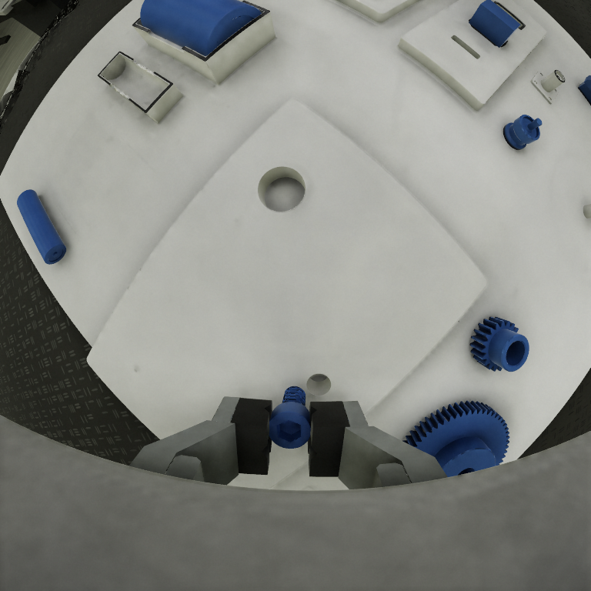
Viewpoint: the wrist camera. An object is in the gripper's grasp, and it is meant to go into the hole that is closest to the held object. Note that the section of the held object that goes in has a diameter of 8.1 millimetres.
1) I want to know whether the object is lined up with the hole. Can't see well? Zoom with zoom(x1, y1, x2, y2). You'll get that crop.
zoom(210, 340, 340, 470)
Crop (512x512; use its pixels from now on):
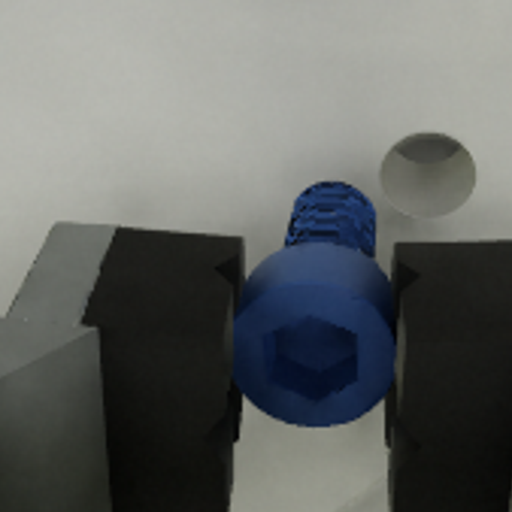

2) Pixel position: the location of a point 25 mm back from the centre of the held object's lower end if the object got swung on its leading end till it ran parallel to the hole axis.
(310, 359)

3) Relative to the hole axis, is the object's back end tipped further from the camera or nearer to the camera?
Nearer

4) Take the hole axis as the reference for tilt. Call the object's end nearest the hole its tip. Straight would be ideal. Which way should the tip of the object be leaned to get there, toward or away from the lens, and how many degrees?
Toward the lens, 4°

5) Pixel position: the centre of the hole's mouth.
(428, 176)

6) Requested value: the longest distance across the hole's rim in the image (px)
94 px

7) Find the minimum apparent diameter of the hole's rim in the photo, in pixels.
84 px

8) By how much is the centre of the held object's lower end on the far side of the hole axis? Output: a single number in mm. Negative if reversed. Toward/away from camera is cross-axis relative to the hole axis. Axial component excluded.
+4

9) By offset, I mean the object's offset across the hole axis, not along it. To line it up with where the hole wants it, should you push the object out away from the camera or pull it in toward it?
Pull in

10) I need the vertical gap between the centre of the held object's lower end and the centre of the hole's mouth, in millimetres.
1 mm

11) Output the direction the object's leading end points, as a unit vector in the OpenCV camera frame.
[0.06, -0.04, 1.00]

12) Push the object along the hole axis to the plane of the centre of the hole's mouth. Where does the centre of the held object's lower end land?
(335, 211)

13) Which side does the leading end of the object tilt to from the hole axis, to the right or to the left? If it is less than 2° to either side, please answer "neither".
neither

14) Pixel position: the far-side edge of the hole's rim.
(424, 218)

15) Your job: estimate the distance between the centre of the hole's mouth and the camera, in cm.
11.0 cm

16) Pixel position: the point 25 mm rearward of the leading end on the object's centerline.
(314, 339)
